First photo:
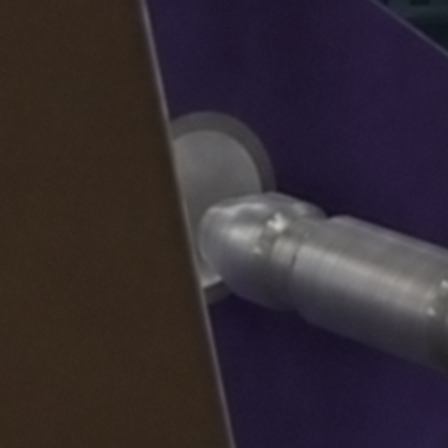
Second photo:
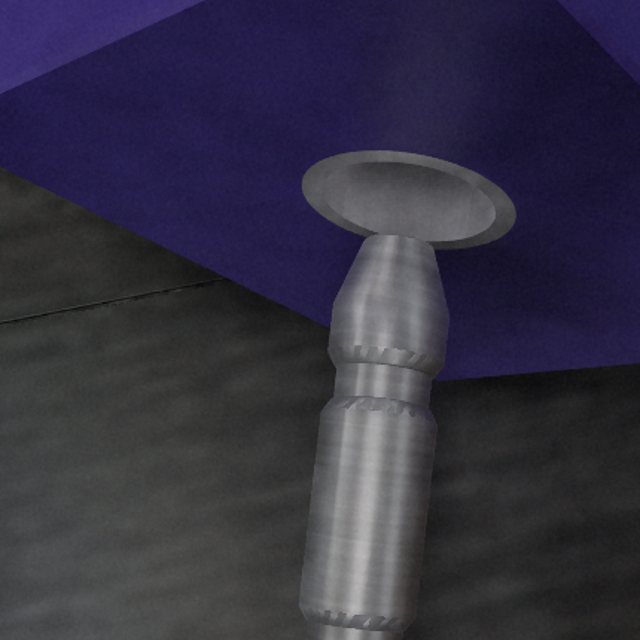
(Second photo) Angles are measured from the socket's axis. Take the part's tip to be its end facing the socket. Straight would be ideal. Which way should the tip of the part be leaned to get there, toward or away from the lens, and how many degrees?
Away from the lens, 6°

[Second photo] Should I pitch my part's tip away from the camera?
Yes.

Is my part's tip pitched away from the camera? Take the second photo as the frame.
No.

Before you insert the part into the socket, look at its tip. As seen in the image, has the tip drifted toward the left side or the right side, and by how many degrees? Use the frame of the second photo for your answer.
The left side, 2 degrees

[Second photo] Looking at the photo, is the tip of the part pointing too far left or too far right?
It's pointing too far left.

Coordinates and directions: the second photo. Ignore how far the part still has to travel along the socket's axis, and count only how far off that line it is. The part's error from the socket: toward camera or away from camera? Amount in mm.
Away from camera, 2 mm.

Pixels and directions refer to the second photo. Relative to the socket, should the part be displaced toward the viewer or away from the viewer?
Toward the viewer

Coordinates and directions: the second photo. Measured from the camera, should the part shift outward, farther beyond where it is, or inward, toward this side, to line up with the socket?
Inward
